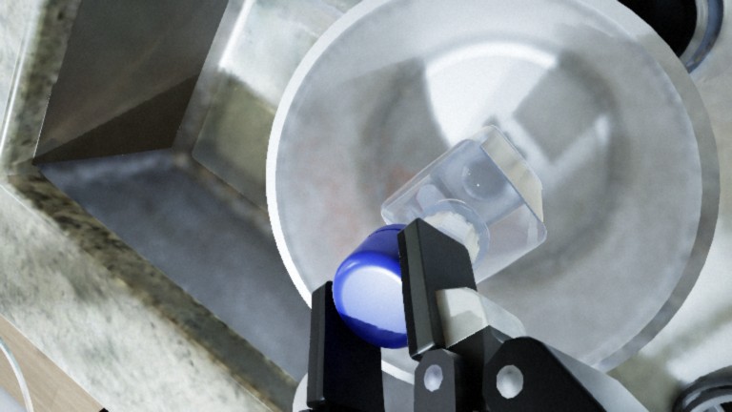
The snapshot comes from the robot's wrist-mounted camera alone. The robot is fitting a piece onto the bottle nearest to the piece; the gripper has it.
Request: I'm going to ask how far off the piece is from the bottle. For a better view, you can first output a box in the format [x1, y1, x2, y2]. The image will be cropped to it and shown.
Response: [300, 140, 510, 350]
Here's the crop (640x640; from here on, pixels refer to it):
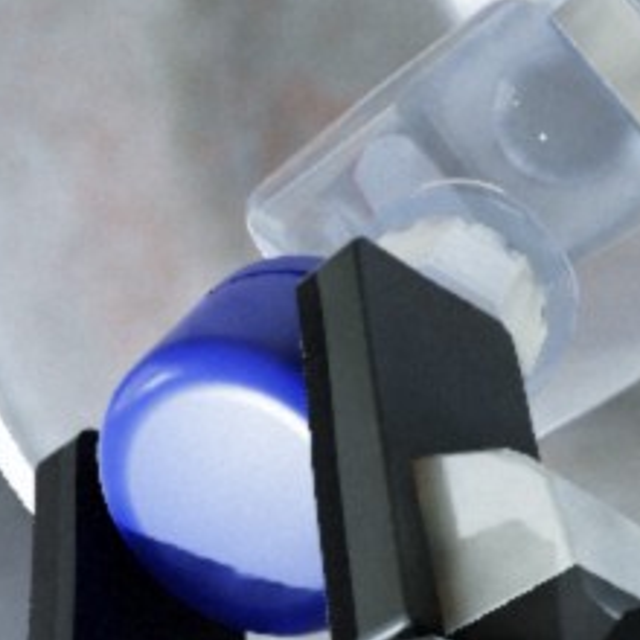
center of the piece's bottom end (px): [319, 396]
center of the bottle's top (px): [418, 357]
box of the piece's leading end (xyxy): [184, 256, 468, 530]
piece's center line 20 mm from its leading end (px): [242, 493]
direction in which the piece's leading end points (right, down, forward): [0.43, -0.33, 0.84]
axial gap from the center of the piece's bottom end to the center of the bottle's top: 25.2 mm
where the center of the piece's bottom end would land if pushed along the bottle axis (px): [374, 323]
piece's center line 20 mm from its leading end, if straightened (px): [262, 474]
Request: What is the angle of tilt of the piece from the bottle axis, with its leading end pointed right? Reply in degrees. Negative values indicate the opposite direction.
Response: +6
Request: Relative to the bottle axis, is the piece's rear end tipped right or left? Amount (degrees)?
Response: left, 6°
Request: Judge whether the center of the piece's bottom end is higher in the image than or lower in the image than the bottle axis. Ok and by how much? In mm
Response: higher, 3.7 mm
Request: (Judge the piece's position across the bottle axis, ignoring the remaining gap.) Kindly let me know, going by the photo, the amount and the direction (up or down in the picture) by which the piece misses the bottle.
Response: Up, 3.7 mm
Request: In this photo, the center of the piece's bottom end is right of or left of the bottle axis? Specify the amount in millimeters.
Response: left, 5.5 mm
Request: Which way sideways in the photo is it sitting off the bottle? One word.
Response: left
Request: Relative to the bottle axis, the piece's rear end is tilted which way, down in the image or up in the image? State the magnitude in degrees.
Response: down, 7°
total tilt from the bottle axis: 9°
